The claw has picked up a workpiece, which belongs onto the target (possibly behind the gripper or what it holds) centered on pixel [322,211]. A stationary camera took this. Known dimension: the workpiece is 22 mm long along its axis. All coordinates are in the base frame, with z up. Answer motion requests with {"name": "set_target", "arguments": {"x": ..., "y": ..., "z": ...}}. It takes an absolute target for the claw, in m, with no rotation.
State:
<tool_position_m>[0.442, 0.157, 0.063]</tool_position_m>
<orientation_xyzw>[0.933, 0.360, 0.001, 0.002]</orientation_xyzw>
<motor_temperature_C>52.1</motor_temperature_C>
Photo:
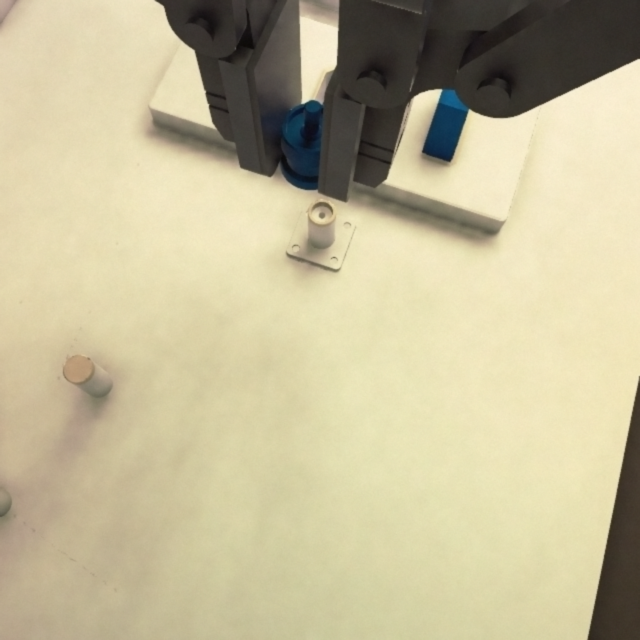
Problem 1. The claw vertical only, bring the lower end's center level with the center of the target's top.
{"name": "set_target", "arguments": {"x": 0.442, "y": 0.157, "z": 0.037}}
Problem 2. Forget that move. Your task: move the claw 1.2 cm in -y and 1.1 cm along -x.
{"name": "set_target", "arguments": {"x": 0.431, "y": 0.145, "z": 0.063}}
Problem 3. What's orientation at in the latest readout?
[0.933, 0.360, 0.001, 0.002]
